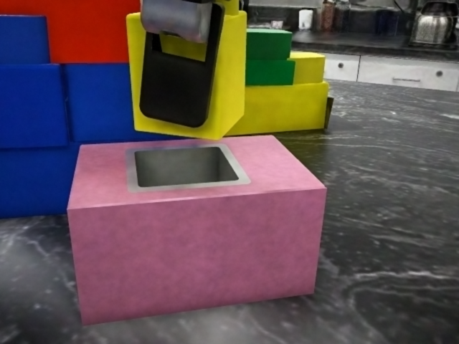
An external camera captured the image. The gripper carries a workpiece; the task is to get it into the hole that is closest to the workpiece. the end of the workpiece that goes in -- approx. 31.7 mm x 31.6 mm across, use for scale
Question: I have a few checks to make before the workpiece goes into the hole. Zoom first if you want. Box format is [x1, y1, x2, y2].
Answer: [90, 0, 300, 210]
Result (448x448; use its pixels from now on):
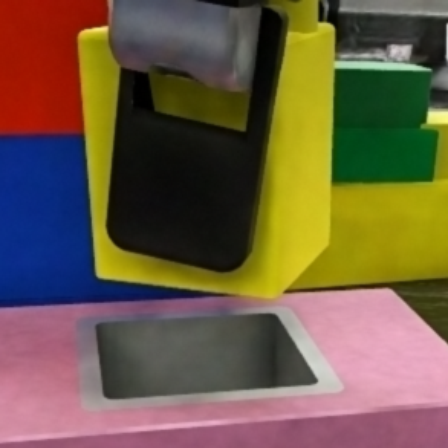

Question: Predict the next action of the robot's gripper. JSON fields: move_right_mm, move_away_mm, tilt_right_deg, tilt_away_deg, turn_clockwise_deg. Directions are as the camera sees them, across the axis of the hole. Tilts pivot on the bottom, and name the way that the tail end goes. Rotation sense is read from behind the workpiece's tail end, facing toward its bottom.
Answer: {"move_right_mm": -3.5, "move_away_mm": -0.3, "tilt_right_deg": 1, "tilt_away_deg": 1, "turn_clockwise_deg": -31}

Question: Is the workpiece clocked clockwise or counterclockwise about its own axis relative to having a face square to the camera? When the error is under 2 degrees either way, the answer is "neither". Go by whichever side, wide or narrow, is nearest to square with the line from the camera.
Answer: Clockwise

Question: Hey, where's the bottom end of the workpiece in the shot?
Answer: [218, 259]

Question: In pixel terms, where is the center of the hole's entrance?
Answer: [199, 351]

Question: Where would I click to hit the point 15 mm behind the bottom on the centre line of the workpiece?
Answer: [216, 173]

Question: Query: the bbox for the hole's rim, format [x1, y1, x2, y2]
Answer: [94, 312, 320, 400]

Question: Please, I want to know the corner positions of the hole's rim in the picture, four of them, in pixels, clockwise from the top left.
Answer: [94, 322], [275, 312], [320, 384], [103, 400]

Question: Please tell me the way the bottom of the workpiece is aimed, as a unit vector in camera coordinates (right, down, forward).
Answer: [-0.01, 0.91, 0.42]

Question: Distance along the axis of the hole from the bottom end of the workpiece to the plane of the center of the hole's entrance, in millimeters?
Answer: 17.0 mm

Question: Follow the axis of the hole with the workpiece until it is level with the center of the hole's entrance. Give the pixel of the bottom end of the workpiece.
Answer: [219, 350]
